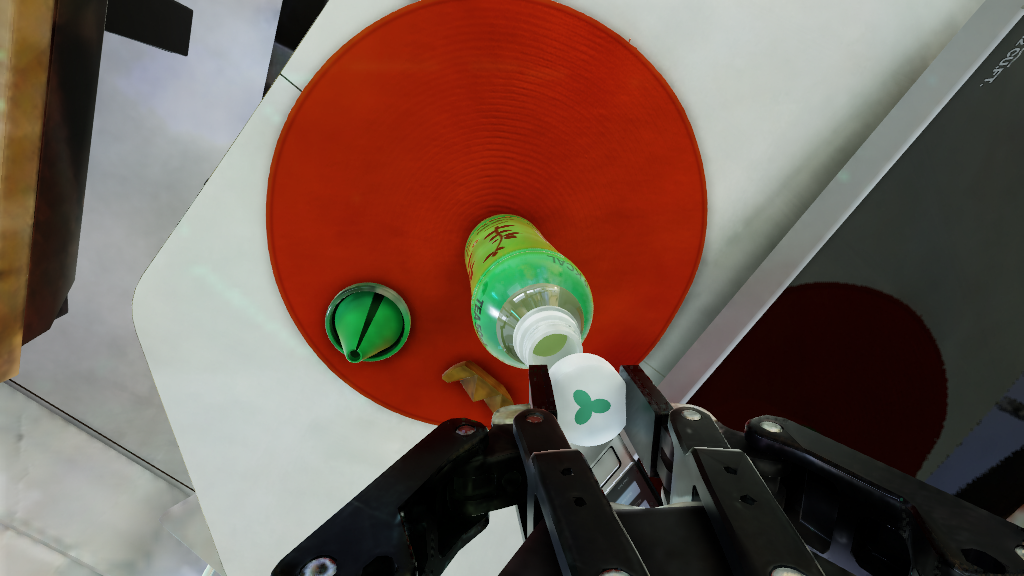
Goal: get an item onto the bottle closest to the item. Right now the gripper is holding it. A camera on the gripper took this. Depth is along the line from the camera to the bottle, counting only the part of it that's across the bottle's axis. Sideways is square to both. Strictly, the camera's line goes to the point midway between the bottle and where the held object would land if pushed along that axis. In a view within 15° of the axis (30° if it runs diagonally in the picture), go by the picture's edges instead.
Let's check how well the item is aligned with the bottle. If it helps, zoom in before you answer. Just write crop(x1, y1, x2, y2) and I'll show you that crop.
crop(500, 300, 660, 460)
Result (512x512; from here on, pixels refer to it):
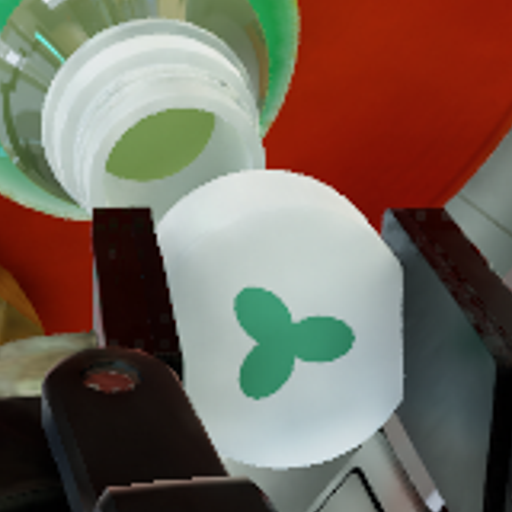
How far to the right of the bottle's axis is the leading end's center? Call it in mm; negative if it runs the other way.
3
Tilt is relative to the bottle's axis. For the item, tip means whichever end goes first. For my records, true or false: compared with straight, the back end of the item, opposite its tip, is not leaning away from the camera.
True
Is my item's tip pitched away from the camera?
Yes.
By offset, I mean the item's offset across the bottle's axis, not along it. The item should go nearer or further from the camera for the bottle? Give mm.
Nearer, 3 mm.
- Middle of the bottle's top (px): (177, 178)
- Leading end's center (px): (260, 290)
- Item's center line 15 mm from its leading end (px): (283, 336)
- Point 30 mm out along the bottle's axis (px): (234, 291)
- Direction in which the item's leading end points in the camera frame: [-0.02, -0.11, 0.99]
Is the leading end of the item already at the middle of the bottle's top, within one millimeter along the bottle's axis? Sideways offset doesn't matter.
No
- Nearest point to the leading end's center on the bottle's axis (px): (229, 282)
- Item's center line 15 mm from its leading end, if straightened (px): (298, 361)
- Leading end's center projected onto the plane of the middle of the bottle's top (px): (205, 186)
